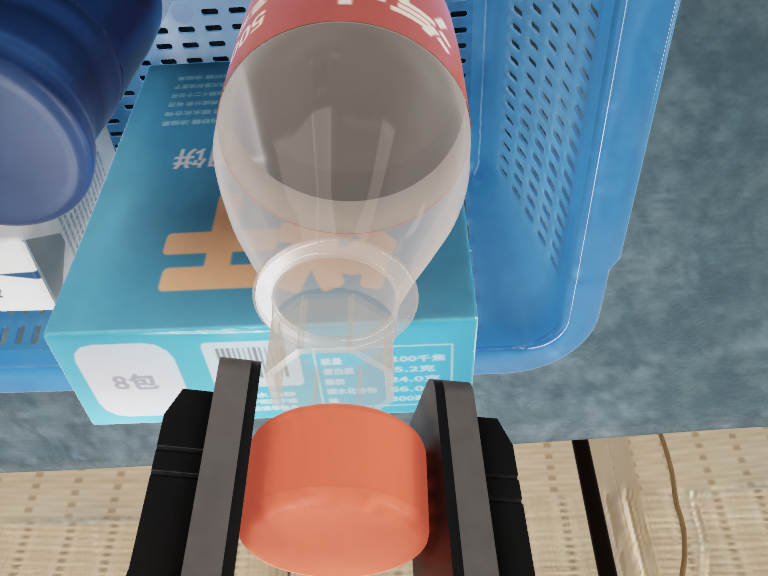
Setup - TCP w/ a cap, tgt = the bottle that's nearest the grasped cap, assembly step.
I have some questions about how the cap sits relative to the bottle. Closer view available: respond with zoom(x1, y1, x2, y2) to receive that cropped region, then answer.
zoom(120, 246, 450, 576)
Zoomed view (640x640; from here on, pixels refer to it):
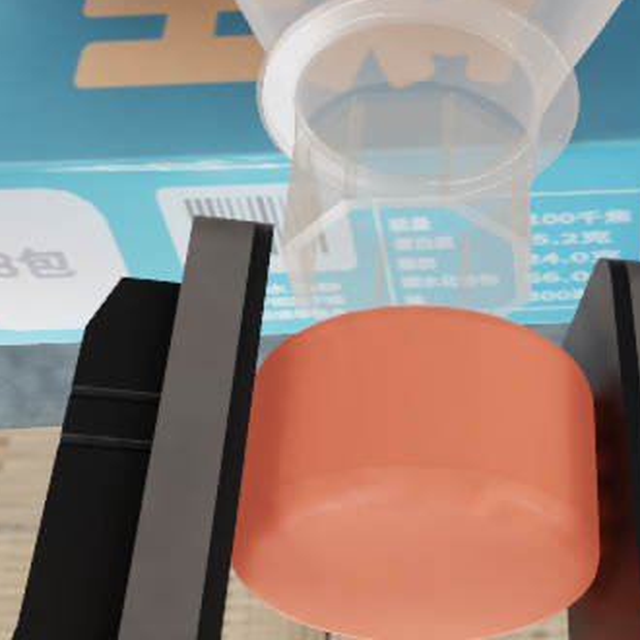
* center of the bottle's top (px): [408, 275]
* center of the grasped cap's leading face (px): [423, 392]
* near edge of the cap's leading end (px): [429, 296]
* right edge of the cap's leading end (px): [591, 399]
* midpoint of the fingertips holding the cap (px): [424, 358]
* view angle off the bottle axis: 54°
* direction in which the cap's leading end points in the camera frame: [0.00, -0.73, 0.68]
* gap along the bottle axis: 12.4 mm
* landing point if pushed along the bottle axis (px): [428, 276]
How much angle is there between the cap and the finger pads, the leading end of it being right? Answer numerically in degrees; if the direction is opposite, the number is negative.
1
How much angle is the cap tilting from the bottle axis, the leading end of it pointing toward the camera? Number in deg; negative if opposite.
1
